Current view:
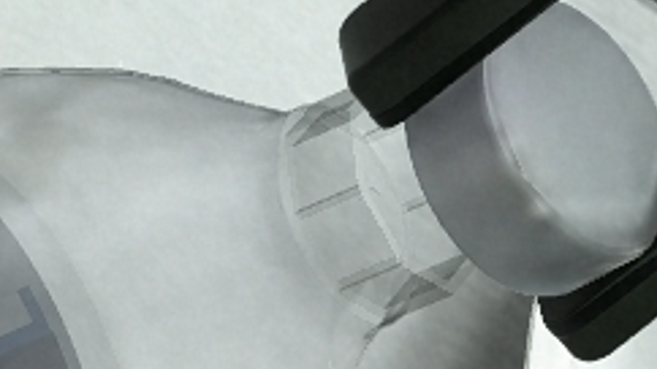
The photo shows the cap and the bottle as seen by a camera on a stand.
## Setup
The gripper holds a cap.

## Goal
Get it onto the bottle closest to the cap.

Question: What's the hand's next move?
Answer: Tilt the cap's rear end 4° down in the image and 8° farther from the camera, pivoting on its leading end. Shift the cap 1.9 mm up in the image and 4.0 mm closer to the camera. Then slide it straight on.

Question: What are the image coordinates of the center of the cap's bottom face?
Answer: (498, 168)

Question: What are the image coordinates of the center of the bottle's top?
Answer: (416, 184)

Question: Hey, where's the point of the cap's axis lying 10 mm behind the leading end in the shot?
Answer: (568, 131)

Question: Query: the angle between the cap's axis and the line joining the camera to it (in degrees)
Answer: 55°

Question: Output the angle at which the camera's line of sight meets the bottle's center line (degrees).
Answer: 63°

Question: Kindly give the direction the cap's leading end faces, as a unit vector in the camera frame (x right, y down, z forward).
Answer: [-0.72, 0.41, 0.56]

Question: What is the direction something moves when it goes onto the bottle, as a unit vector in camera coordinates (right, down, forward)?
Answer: [-0.82, 0.37, 0.43]

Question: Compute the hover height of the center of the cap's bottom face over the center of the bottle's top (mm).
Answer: 7.5 mm

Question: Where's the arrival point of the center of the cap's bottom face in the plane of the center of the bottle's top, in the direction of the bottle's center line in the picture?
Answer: (439, 194)
